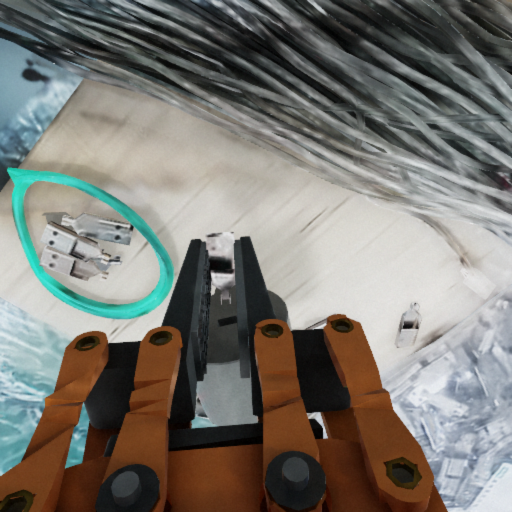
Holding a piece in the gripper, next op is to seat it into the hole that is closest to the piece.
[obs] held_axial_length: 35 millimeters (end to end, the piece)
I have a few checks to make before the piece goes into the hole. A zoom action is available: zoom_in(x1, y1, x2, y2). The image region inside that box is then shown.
zoom_in(130, 200, 290, 360)
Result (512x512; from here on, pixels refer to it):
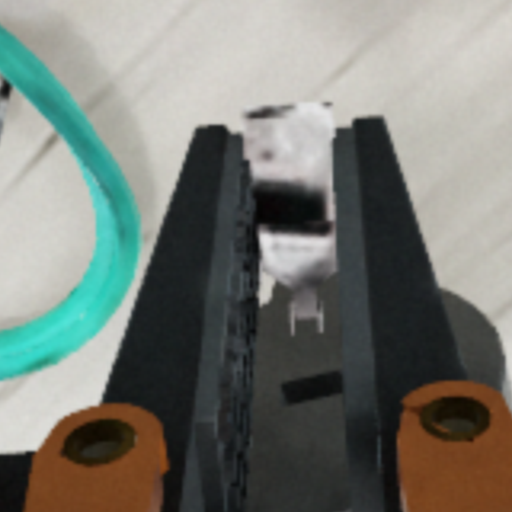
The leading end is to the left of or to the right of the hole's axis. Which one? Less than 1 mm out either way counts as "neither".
neither
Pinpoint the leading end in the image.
x=306, y=325
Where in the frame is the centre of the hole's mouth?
x=322, y=385
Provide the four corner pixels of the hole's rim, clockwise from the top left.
x=279, y=383, x=364, y=364, x=366, y=387, x=278, y=407
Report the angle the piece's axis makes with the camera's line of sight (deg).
54°
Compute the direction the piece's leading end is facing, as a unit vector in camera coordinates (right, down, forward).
[0.04, 0.87, 0.49]
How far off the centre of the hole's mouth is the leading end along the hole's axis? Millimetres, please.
9.8 mm
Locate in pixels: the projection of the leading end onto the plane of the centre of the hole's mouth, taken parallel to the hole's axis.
x=323, y=376
